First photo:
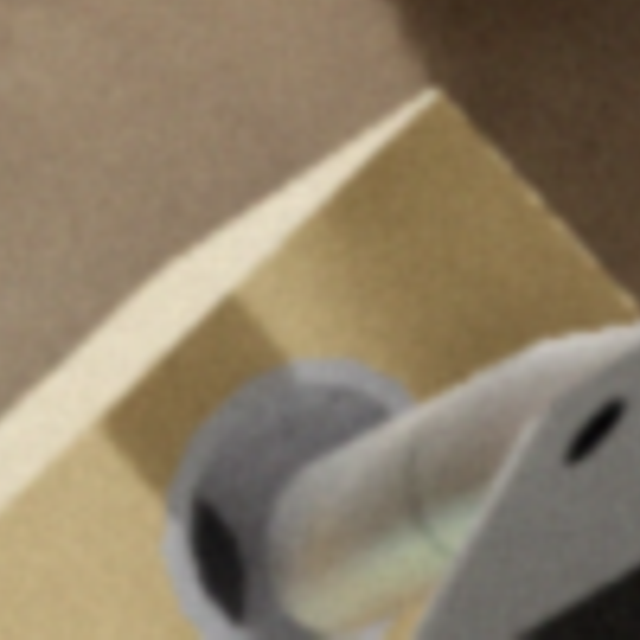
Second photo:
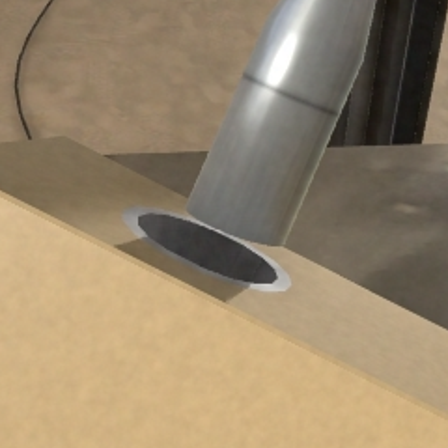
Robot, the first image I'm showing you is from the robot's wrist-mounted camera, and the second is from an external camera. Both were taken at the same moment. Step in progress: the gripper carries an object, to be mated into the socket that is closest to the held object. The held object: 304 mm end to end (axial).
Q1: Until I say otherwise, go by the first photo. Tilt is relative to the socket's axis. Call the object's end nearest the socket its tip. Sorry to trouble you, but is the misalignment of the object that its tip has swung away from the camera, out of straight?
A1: No
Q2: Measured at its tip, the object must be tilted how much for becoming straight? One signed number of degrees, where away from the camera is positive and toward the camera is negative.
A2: +7°
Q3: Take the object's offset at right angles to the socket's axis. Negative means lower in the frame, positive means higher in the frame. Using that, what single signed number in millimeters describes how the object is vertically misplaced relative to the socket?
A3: -3 mm
